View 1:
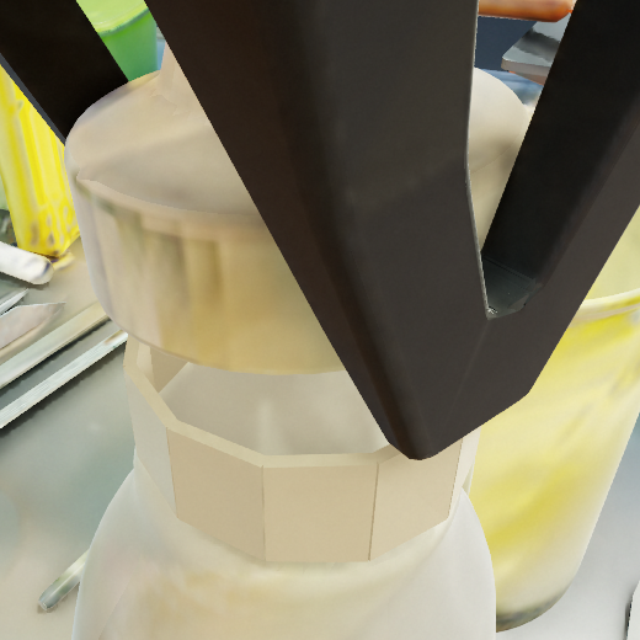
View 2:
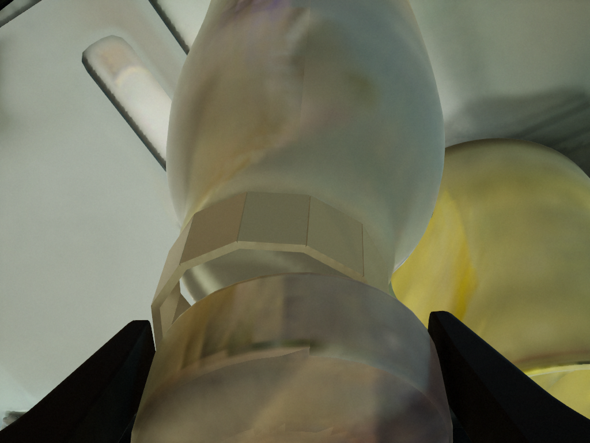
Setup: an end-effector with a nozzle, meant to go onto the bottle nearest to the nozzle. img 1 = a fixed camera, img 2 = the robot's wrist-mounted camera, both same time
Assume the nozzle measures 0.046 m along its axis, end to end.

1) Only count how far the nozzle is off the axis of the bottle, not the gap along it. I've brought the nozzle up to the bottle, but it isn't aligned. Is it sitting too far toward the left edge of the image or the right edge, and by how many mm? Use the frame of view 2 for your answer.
The right edge, 5 mm

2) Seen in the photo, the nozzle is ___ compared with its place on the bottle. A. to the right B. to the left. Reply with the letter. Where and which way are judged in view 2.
A

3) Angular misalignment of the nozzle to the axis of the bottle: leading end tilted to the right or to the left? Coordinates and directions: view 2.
left

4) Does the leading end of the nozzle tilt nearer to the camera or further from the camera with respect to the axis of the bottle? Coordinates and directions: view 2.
further

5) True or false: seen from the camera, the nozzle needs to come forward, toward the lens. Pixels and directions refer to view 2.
True
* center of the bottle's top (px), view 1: (303, 330)
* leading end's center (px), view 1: (295, 253)
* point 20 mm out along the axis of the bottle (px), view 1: (305, 162)
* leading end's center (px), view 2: (294, 377)
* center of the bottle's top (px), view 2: (270, 336)
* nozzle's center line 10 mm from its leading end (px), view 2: (296, 427)
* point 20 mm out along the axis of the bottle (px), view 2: (257, 438)
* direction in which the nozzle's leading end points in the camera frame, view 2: [-0.03, -0.52, 0.85]
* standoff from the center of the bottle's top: 7 mm
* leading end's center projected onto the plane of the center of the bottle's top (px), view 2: (297, 346)
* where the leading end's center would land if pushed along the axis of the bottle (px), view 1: (295, 303)

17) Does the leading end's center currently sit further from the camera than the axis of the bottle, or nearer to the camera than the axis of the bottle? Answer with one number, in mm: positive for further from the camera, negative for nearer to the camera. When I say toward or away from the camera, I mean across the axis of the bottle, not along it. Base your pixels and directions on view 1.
5
